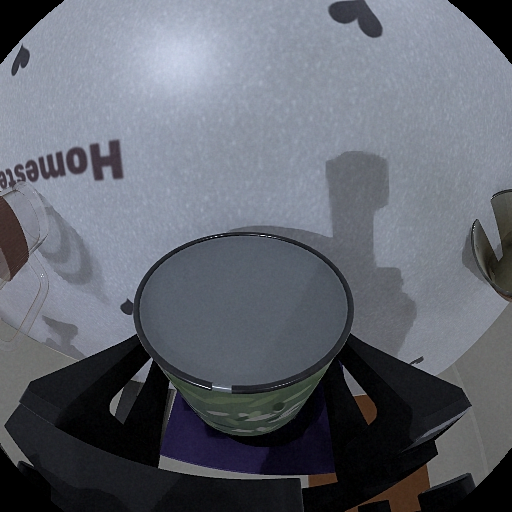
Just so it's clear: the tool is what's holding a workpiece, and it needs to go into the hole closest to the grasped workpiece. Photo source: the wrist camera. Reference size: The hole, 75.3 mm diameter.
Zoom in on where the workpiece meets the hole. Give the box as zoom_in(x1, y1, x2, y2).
zoom_in(120, 220, 400, 500)
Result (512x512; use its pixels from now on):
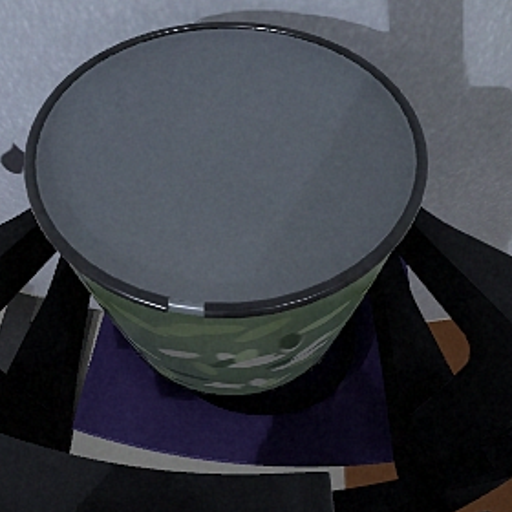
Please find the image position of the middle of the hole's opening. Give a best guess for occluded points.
(264, 308)
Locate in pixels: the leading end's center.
(231, 291)
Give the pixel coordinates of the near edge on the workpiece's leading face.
(224, 400)
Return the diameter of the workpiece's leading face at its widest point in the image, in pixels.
227 px
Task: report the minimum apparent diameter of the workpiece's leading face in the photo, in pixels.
194 px
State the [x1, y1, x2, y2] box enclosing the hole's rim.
[149, 219, 376, 414]
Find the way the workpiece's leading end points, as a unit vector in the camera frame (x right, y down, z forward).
[-0.02, 0.82, 0.57]
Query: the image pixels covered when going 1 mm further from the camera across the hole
2.7
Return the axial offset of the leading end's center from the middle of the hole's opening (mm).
4.2 mm
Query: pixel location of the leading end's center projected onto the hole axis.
(265, 304)
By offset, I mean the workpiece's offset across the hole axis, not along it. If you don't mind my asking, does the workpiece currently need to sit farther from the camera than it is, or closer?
closer
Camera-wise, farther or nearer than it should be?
Farther
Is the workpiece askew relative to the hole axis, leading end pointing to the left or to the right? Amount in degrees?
0 deg
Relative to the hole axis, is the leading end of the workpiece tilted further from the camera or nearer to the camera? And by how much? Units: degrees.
nearer, 1 deg
